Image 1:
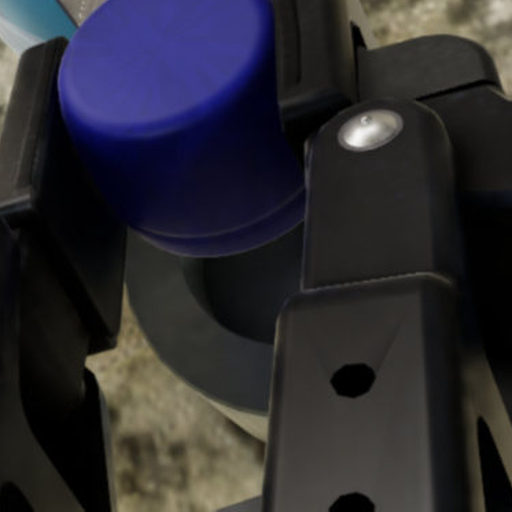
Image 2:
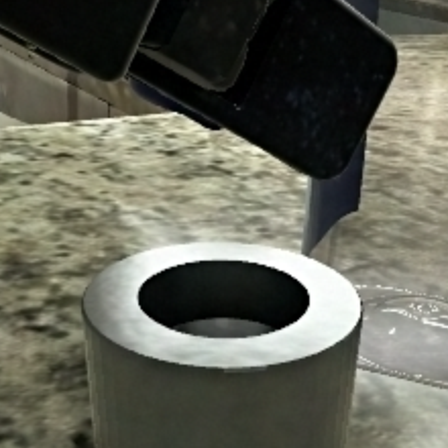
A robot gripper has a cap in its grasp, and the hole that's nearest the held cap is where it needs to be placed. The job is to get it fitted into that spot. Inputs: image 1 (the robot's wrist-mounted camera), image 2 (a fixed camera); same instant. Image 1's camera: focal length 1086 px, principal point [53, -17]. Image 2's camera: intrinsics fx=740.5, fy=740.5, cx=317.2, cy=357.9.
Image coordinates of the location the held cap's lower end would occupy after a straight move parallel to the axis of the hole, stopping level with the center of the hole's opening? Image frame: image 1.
[286, 245]

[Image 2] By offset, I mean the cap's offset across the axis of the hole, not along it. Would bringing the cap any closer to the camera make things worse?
Yes

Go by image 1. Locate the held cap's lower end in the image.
[228, 160]

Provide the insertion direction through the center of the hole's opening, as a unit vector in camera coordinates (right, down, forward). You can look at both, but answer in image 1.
[0.39, 0.51, 0.77]

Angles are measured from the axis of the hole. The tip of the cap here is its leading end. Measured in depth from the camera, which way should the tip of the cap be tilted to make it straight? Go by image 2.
Away from the camera

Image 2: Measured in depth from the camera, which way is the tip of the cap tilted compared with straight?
Toward the camera

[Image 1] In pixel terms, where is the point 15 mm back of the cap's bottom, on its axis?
[188, 82]

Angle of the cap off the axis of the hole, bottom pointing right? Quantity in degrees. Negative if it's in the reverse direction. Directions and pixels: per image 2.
-14

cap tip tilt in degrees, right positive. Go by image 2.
-14

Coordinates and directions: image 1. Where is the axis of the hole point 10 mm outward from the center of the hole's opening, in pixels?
[265, 211]

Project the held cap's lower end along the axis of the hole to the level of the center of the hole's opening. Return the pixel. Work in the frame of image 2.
[218, 297]

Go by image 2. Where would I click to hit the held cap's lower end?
[219, 118]

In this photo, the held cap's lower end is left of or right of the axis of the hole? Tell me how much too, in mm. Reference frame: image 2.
1.4 mm left

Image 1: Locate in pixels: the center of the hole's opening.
[281, 235]

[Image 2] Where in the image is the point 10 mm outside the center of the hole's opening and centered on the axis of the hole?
[226, 245]

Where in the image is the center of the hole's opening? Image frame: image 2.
[225, 295]

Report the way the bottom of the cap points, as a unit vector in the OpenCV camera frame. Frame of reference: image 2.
[-0.30, 0.88, 0.36]
